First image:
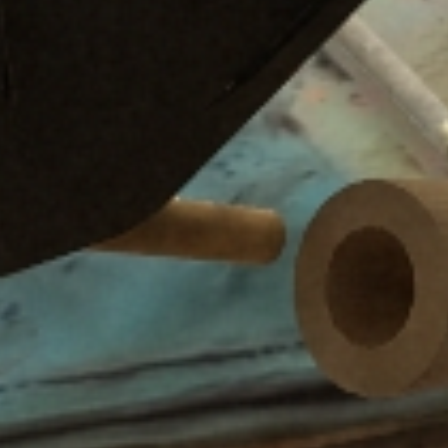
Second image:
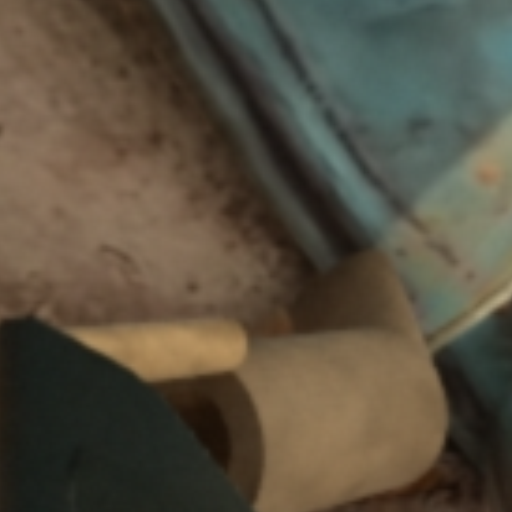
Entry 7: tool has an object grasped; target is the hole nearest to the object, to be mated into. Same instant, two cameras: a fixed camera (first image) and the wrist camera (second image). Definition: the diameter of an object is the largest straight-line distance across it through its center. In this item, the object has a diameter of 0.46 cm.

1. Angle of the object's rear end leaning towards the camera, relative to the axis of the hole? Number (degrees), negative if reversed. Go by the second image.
5
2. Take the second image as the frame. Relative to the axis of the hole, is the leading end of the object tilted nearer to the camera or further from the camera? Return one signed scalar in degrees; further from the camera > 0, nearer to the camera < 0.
5
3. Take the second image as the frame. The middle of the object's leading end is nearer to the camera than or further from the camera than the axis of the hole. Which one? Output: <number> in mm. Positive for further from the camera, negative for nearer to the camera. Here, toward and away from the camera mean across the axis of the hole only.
-7.2
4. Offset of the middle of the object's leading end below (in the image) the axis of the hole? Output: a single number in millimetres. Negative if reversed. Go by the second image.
-7.9
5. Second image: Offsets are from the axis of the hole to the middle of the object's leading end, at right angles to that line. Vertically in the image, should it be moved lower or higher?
Lower
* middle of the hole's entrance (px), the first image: (369, 286)
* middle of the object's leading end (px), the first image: (266, 237)
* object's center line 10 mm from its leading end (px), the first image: (171, 227)
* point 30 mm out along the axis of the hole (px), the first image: (39, 307)
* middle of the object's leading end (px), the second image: (224, 343)
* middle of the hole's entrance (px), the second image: (190, 442)
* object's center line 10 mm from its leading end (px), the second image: (150, 351)
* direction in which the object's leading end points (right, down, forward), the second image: [0.62, 0.08, 0.78]
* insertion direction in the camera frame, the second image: [0.69, 0.07, 0.72]
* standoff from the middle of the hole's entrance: 1.6 mm
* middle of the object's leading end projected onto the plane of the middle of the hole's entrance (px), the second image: (237, 342)
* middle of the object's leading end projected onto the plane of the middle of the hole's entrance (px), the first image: (280, 237)
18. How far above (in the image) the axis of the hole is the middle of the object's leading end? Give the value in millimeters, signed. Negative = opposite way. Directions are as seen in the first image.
4.2
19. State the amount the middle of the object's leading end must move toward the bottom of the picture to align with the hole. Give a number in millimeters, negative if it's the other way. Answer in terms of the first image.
4.2
